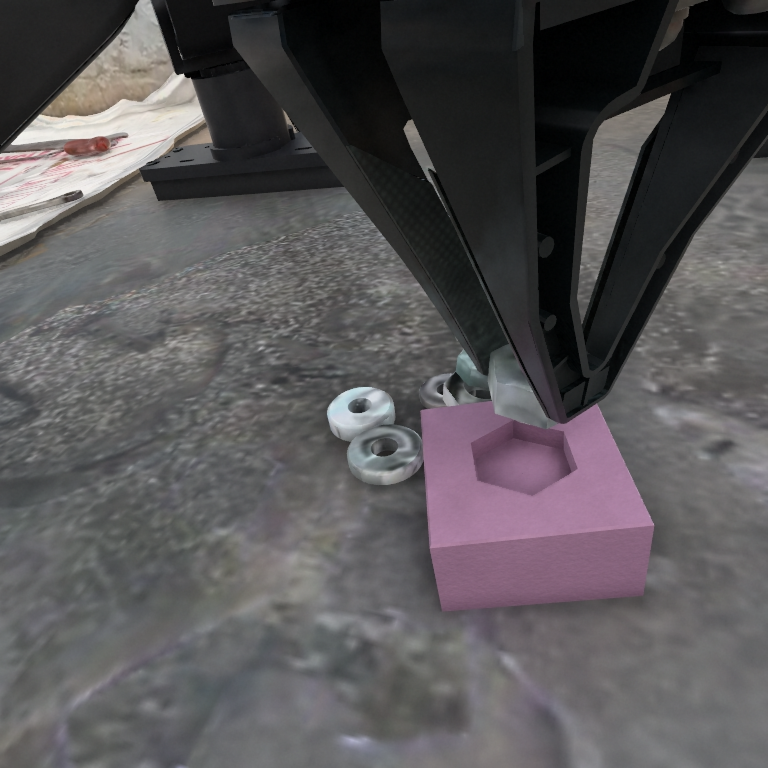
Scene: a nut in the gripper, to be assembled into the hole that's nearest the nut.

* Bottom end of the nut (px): (534, 397)
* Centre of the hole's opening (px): (521, 455)
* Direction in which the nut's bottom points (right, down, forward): [0.06, 0.78, 0.62]
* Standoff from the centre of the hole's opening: 15.6 mm
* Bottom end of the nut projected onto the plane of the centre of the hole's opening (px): (536, 450)
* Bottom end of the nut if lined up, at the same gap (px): (519, 403)
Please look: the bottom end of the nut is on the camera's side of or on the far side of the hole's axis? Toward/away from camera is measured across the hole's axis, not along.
Far side
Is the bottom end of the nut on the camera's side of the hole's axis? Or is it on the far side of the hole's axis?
Far side
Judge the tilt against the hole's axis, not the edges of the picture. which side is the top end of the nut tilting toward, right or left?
right
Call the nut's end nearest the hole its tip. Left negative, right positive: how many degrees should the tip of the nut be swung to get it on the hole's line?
7°
